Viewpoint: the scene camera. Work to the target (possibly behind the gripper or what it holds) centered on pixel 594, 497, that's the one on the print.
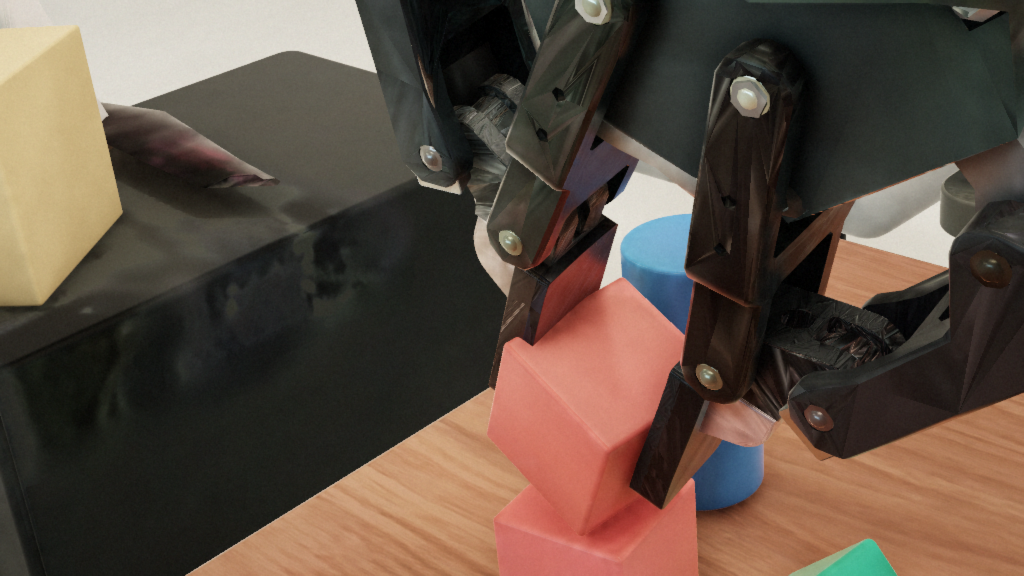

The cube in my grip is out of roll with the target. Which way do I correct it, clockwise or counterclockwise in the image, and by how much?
Counterclockwise, by 16°.

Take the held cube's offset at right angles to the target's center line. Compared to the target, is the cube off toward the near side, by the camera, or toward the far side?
Toward the far side, 1.9 mm.

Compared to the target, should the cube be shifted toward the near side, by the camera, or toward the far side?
Toward the near side, 1.9 mm.

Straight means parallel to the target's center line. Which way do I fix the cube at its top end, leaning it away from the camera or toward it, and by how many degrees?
Away from the camera, 22°

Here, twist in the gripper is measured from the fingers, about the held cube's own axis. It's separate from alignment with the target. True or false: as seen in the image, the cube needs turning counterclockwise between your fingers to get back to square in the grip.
True

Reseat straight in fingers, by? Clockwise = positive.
-12°

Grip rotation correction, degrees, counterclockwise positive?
+12°

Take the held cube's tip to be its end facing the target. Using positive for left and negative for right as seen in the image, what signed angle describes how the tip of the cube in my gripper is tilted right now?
13°
